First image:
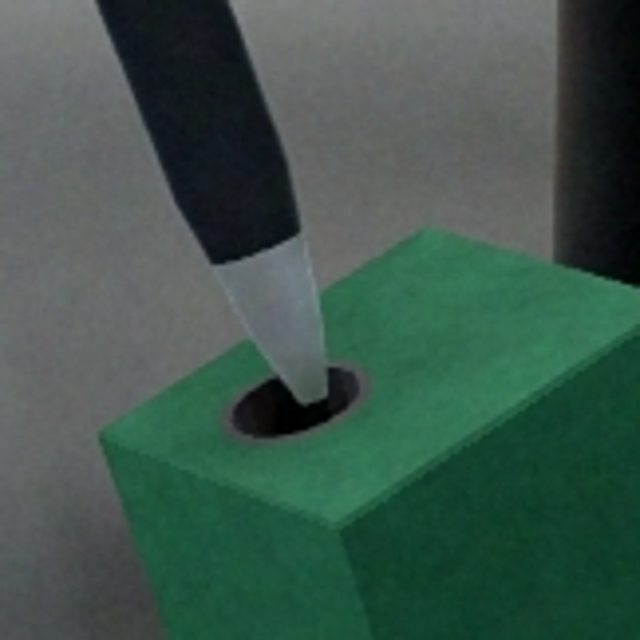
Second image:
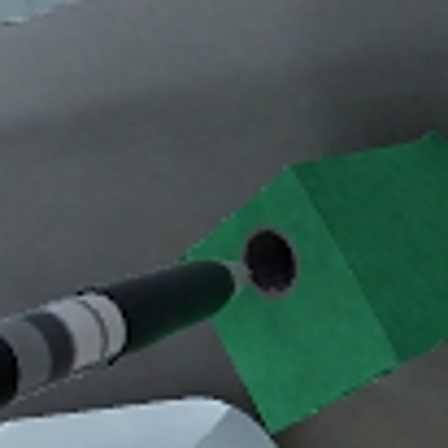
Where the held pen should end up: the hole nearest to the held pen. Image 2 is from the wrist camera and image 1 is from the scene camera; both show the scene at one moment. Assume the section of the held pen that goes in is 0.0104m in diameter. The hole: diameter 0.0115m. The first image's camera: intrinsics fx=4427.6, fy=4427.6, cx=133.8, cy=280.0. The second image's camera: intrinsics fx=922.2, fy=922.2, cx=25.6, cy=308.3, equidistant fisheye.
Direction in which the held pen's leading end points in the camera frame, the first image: [0.36, 0.92, 0.13]
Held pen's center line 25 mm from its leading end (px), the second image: [184, 295]
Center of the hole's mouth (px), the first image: [295, 401]
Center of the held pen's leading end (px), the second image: [244, 272]
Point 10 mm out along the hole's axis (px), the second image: [234, 273]

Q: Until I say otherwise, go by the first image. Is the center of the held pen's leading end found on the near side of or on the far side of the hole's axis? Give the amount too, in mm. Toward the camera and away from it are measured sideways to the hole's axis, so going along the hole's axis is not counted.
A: 4.6 mm to the near side

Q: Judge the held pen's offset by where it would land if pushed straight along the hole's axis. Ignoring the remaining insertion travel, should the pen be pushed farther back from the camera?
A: Yes.
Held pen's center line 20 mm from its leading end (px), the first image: [231, 181]
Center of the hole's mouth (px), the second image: [269, 262]
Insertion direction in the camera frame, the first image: [0.29, 0.86, 0.42]

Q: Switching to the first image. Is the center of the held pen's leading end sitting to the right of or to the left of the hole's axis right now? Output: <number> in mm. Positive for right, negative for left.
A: 1.6
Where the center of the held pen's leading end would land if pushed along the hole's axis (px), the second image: [251, 270]
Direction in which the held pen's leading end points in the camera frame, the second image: [0.59, -0.18, 0.79]

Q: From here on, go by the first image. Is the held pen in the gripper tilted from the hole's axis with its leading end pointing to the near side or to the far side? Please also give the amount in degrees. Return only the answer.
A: 16.9° to the near side

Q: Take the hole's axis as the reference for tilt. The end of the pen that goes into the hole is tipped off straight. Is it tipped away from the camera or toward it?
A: toward

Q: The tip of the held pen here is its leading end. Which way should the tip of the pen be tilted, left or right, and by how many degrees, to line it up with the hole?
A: Left, 3.0 degrees
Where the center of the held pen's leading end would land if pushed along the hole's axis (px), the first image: [320, 419]
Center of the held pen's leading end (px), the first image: [314, 399]
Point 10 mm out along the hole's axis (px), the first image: [263, 302]

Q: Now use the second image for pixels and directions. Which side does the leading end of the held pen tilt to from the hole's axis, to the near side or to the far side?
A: Far side

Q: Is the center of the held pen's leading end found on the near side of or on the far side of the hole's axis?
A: Far side
